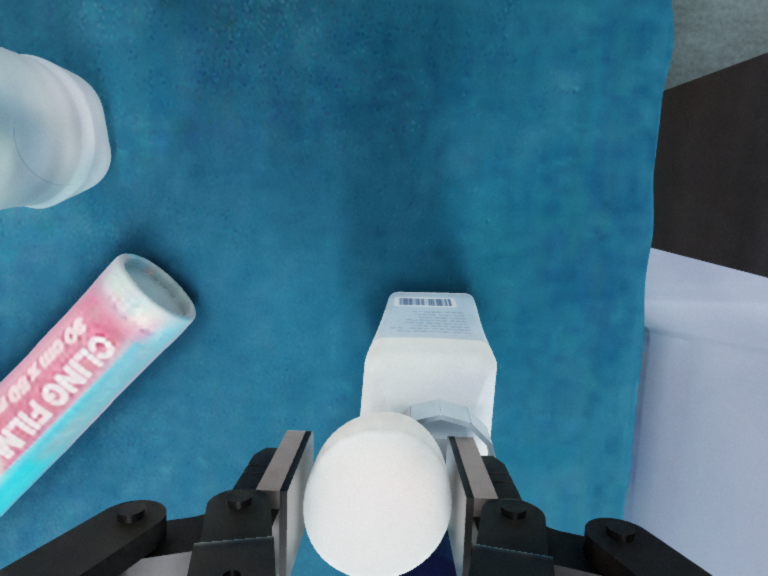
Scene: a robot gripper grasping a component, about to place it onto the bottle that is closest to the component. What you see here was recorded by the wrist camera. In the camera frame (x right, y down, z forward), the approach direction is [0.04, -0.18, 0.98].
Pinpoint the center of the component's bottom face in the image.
(379, 480)
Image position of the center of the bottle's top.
(438, 471)
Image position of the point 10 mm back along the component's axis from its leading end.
(378, 495)
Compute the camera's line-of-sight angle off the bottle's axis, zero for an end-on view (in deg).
29
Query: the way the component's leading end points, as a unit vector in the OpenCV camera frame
[0.02, -0.01, 1.00]
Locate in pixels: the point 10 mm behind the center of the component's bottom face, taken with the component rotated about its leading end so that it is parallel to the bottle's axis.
(377, 502)
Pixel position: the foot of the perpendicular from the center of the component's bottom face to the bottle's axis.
(439, 483)
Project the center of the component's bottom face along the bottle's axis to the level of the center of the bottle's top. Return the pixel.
(380, 468)
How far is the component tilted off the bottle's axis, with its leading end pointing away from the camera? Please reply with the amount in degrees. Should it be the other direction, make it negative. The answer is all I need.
10
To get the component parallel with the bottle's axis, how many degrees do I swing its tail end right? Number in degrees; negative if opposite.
-1
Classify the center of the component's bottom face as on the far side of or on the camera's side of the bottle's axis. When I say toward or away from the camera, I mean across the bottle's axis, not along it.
camera's side
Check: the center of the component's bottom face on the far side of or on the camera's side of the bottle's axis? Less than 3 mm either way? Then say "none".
none
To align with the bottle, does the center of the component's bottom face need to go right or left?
right
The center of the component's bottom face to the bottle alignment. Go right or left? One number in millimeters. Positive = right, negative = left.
15.7
